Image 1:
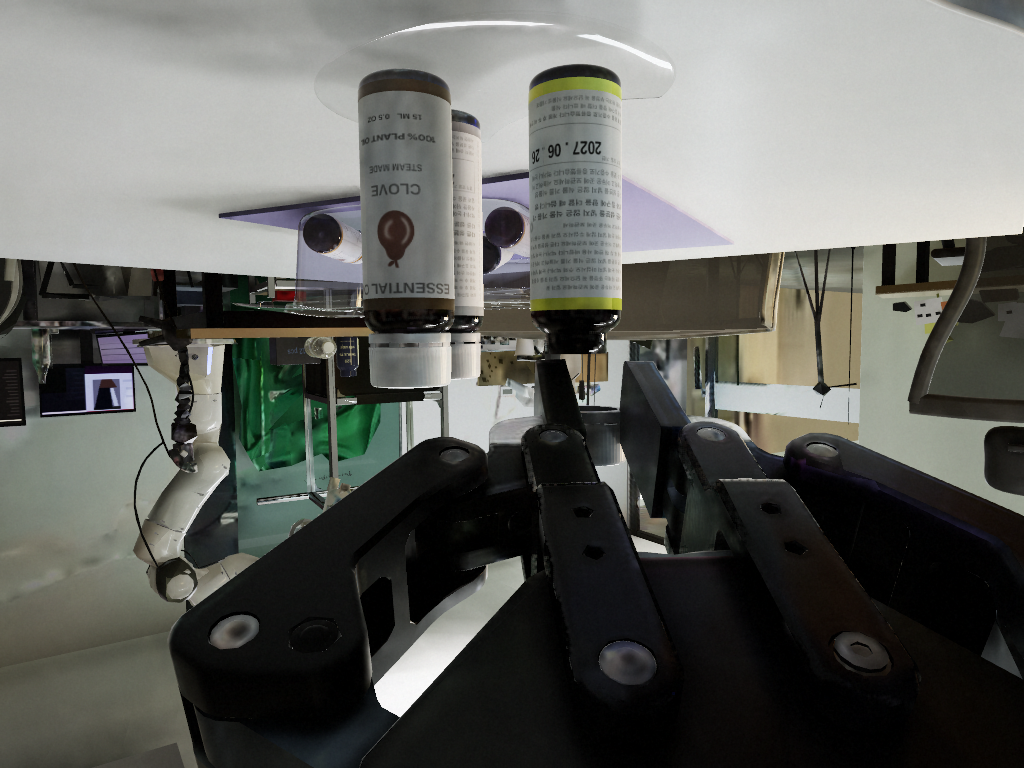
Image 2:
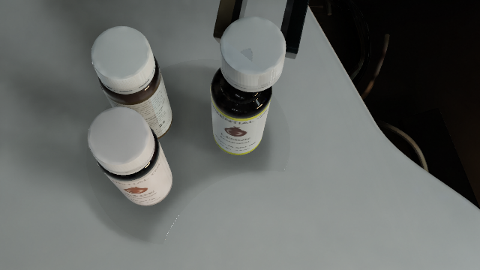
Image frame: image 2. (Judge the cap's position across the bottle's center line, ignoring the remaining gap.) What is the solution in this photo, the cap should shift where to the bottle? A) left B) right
A

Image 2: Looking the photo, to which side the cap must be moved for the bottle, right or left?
Left

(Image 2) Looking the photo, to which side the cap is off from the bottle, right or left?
Right
